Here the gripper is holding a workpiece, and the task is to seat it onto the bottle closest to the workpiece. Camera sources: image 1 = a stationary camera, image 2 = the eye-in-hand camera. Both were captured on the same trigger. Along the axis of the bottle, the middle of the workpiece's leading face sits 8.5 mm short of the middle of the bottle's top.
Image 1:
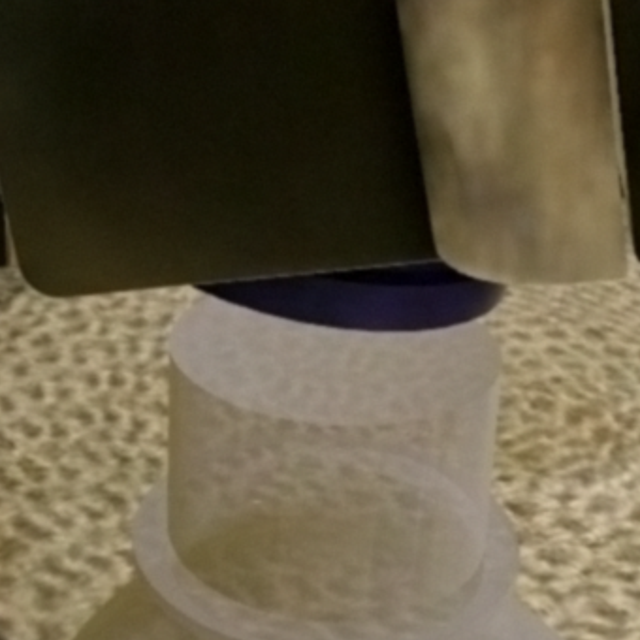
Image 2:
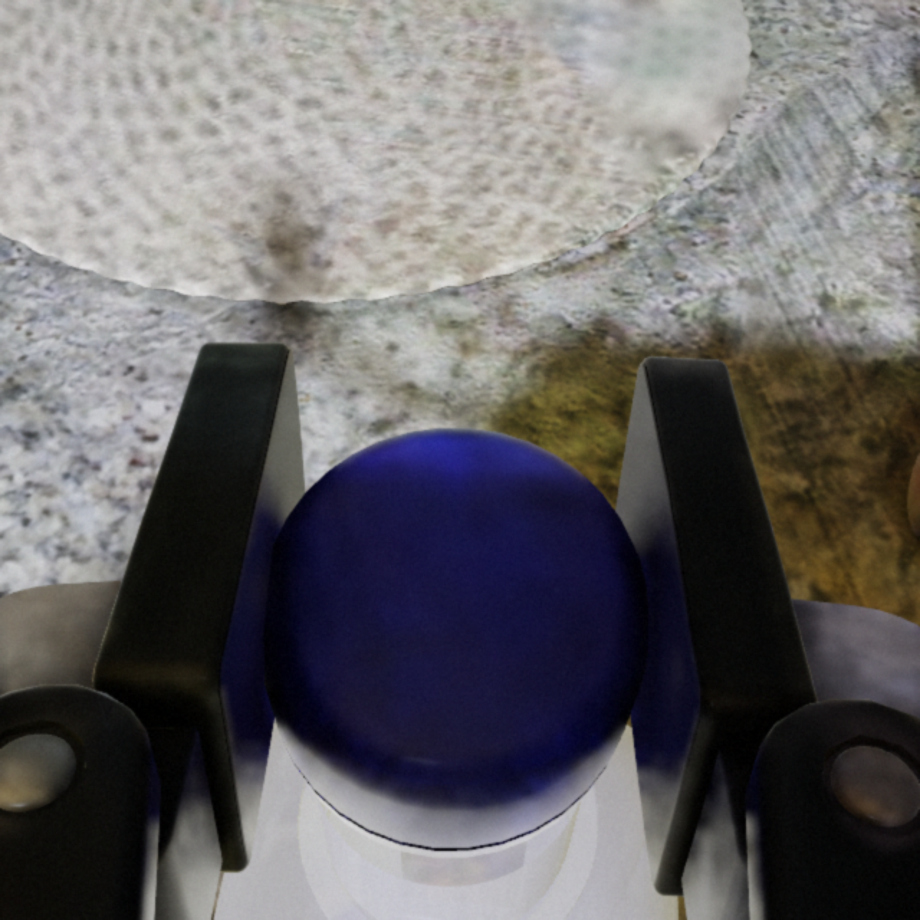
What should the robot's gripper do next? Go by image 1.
Swing the workpiece's back end 7.9° to the left, pivoting on its bottom. Move the workpiece 2.5 mm to the right. Then push it straight on.
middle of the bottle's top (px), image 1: (336, 341)
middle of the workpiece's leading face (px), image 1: (312, 236)
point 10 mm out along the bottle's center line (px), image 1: (346, 222)
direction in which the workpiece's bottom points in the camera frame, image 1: [-0.22, 0.92, 0.32]
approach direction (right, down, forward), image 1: [-0.08, 0.95, 0.30]
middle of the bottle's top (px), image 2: (449, 742)
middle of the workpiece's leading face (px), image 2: (451, 676)
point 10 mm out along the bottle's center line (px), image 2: (451, 695)
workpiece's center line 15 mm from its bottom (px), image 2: (453, 612)
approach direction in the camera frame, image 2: [-0.02, 0.61, 0.79]
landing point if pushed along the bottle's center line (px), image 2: (450, 717)
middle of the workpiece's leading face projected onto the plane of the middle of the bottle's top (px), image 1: (305, 337)
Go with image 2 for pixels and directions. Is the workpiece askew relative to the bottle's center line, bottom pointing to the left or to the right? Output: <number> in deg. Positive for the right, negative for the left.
0.1
